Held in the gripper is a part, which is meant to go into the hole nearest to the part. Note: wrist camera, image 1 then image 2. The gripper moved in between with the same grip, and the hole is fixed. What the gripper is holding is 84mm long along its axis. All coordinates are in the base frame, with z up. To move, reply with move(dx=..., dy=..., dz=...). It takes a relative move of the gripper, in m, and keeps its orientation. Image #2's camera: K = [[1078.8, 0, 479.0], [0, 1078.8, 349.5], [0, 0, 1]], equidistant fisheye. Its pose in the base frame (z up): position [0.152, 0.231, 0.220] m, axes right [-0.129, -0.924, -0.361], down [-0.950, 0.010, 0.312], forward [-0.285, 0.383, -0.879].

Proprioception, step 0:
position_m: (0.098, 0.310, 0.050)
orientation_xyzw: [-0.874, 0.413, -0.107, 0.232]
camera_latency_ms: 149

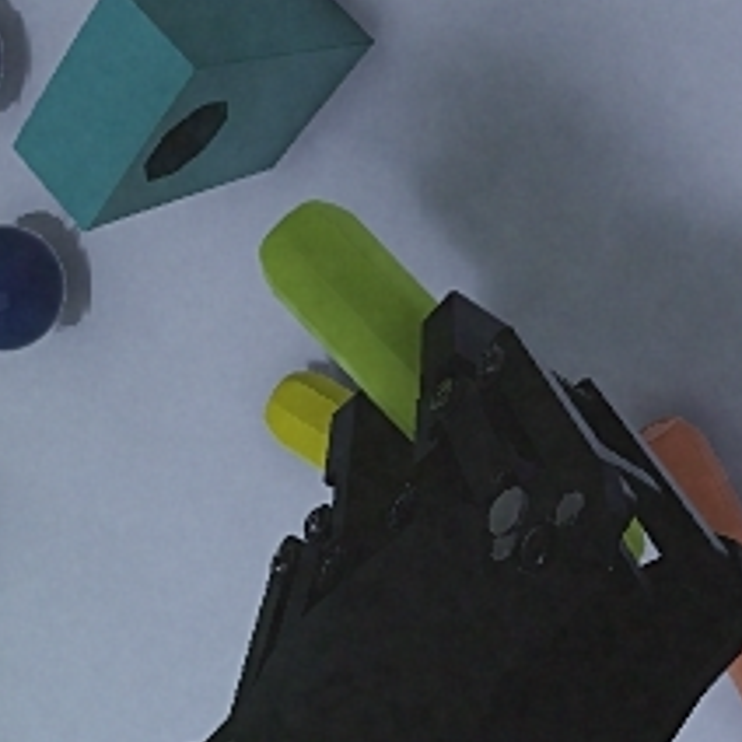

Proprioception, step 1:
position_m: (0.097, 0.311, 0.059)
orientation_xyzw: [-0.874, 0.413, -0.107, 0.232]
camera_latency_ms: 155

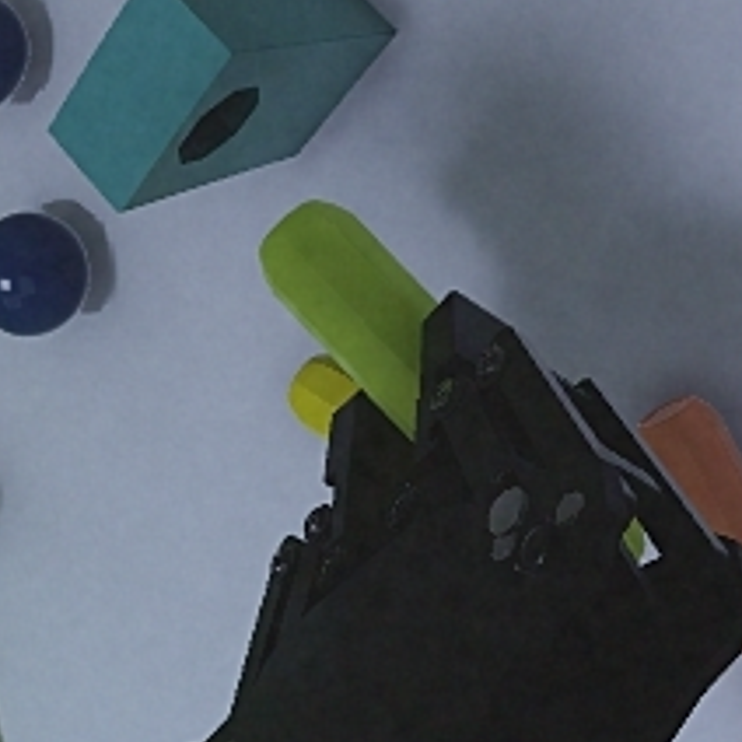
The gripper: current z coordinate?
0.059 m
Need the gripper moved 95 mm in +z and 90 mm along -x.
move(dx=-0.090, dy=0.000, dz=0.095)
